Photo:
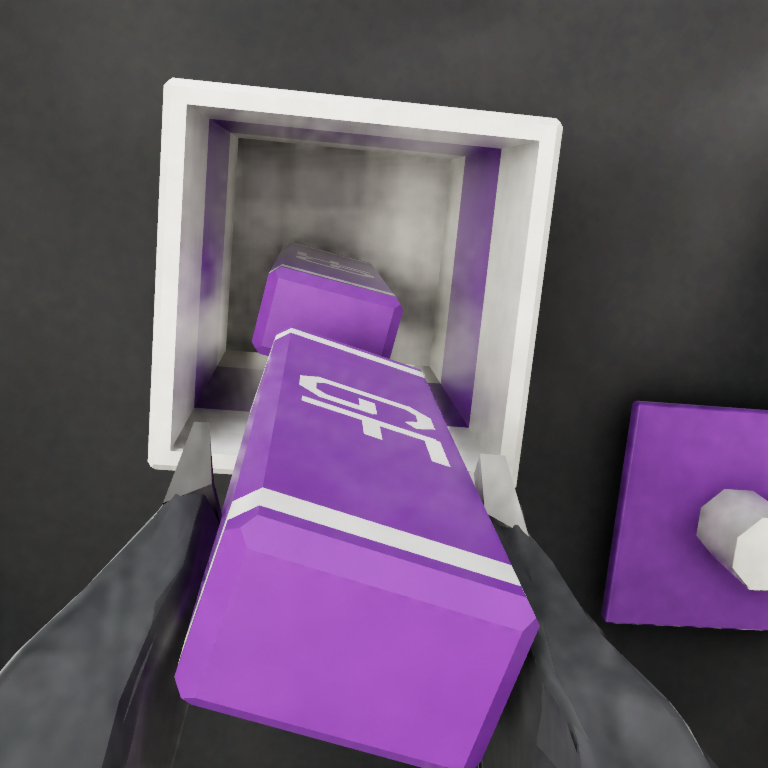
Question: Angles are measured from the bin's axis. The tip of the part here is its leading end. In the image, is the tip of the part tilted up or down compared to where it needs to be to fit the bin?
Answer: up

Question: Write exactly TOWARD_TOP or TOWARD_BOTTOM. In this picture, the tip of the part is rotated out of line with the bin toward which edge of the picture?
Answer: TOWARD_TOP

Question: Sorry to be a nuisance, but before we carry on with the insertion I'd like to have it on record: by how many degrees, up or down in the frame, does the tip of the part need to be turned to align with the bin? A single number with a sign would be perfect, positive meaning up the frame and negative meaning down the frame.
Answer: -2°

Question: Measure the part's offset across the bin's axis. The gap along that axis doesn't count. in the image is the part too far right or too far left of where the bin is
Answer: too far left

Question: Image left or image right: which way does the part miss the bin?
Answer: Image left

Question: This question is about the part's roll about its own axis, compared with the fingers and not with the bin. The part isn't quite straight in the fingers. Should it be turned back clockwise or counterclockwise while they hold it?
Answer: It should be turned back counterclockwise, 14 degrees.

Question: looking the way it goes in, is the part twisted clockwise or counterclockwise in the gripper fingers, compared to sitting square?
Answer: clockwise

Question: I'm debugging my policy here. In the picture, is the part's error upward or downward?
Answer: Downward

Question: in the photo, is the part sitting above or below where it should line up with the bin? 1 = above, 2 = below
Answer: 2
